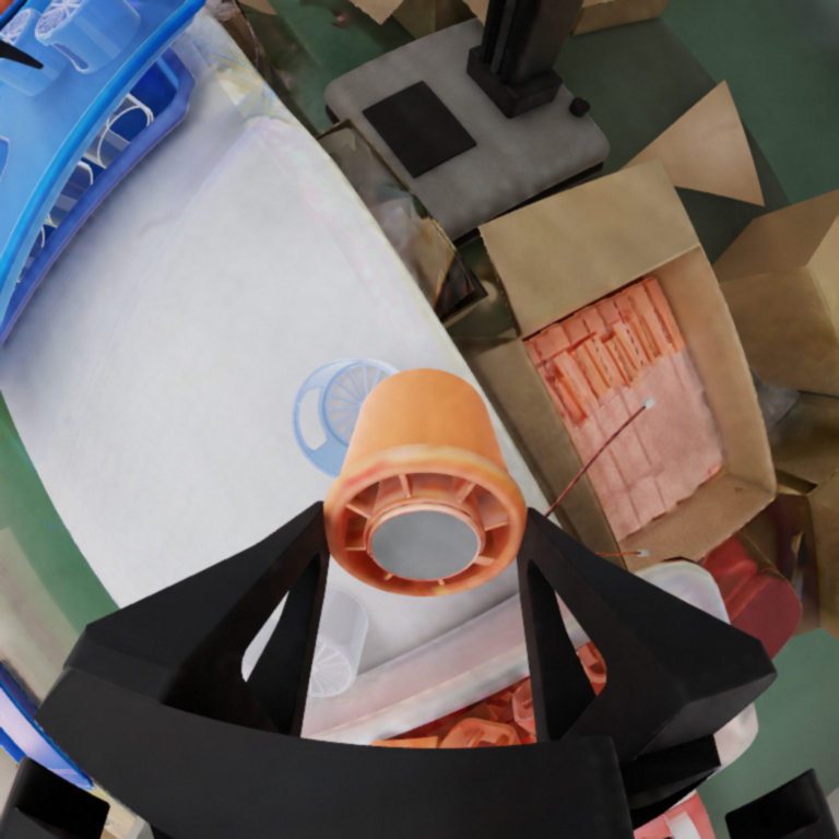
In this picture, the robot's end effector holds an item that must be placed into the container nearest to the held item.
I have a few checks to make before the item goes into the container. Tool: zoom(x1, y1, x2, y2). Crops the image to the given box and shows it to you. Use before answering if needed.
zoom(240, 280, 630, 670)
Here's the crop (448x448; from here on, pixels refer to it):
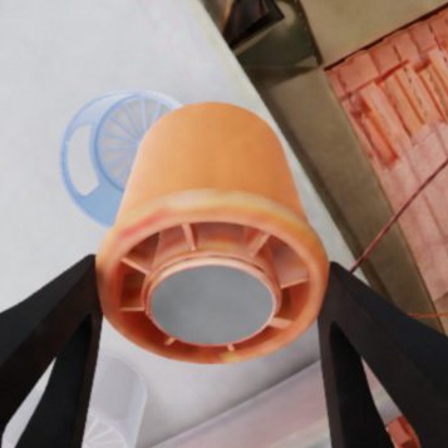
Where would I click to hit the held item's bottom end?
(210, 169)
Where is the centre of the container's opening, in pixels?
(127, 162)
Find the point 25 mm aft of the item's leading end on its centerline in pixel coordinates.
(211, 217)
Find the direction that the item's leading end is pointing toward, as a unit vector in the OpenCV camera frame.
[0.00, -0.53, 0.85]
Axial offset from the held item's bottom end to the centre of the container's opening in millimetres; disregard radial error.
Hard to tell from nearly end-on: about 10 to 30 mm. A side view would help.
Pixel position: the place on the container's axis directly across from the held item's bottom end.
(114, 175)
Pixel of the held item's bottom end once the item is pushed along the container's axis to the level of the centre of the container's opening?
(211, 157)
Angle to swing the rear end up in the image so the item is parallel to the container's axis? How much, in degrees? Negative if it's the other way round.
23
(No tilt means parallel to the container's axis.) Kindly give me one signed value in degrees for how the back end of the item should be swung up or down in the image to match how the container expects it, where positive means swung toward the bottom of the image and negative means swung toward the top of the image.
-23°
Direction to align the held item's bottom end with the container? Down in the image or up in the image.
Down
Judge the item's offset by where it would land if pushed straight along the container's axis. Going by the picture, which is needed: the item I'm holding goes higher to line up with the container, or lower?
lower
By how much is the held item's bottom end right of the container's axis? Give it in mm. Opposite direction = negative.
32.2
